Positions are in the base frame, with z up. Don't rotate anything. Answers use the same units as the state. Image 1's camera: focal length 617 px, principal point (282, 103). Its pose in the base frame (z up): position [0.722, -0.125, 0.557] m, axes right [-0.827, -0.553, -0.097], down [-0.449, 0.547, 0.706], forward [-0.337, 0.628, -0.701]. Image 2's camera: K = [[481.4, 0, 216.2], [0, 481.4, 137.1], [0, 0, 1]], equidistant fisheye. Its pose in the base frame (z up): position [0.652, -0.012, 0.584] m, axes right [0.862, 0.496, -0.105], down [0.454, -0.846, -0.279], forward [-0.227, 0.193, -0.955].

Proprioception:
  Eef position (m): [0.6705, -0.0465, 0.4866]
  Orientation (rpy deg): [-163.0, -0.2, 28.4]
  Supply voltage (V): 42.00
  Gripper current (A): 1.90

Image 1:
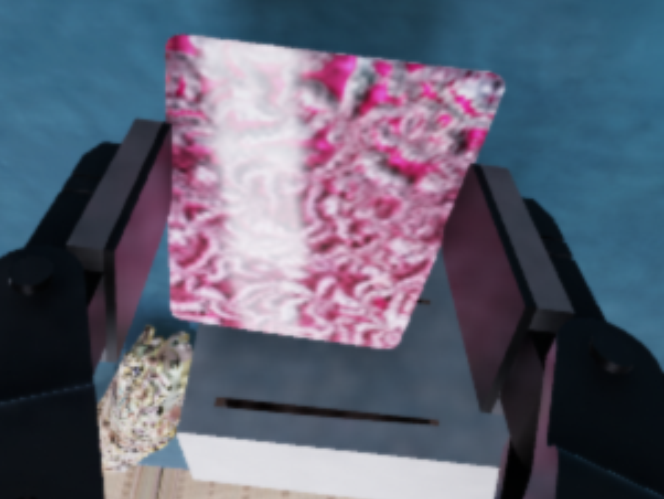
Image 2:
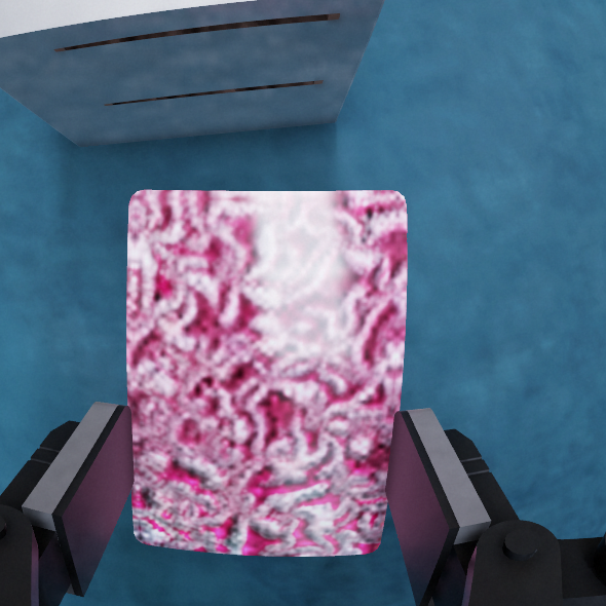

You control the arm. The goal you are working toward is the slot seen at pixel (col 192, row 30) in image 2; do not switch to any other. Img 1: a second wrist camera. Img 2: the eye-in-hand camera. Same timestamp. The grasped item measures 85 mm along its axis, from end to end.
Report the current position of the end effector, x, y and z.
[0.6705, -0.0465, 0.4866]

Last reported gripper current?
1.90 A
